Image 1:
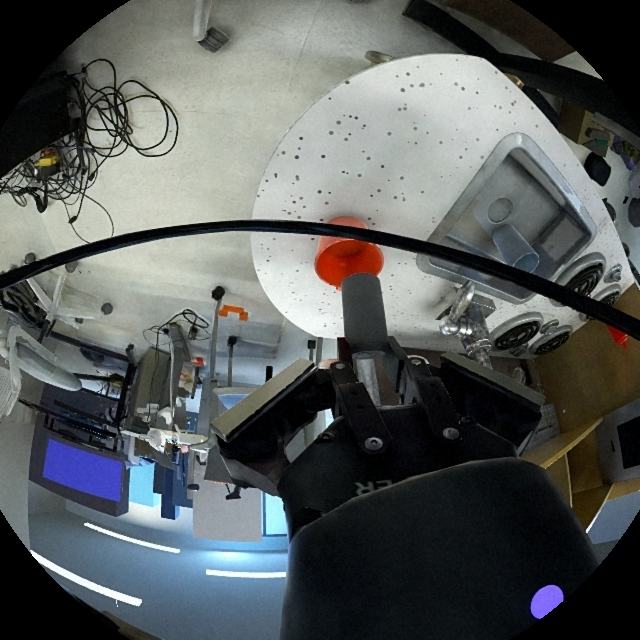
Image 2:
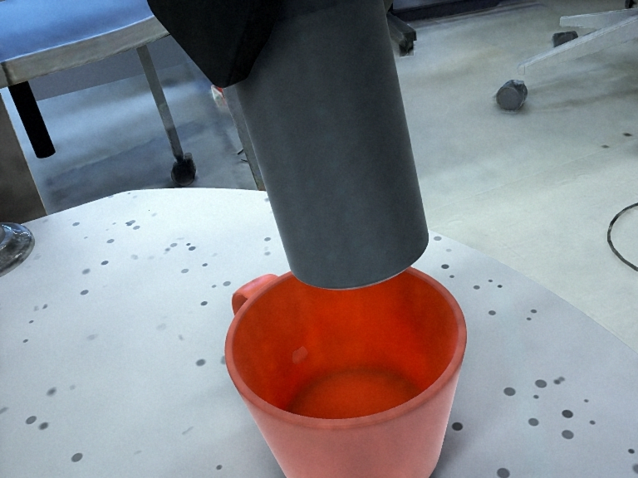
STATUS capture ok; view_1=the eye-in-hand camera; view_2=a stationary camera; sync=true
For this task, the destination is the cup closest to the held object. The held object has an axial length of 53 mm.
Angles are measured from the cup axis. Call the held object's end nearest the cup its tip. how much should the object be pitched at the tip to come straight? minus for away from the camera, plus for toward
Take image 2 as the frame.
-8°

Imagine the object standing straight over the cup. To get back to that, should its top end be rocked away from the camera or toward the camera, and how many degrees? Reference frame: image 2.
Toward the camera, 8 degrees.

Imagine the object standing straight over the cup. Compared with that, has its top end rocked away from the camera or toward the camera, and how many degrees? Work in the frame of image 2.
Away from the camera, 8 degrees.

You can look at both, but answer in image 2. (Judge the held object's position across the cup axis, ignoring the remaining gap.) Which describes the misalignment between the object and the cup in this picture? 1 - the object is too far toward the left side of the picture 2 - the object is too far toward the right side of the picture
2

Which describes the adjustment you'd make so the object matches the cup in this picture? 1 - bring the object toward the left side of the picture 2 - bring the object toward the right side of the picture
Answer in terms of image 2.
1

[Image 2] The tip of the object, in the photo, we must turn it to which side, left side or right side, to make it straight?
left

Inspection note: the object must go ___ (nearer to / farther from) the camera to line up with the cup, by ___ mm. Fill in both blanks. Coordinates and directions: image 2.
Farther from, 11.7 mm

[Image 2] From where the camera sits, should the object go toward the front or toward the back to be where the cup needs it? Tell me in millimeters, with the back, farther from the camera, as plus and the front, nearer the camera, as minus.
+11.7 mm

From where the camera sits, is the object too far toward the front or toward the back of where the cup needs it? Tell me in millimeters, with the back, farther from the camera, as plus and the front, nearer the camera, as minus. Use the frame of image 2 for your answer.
-11.7 mm
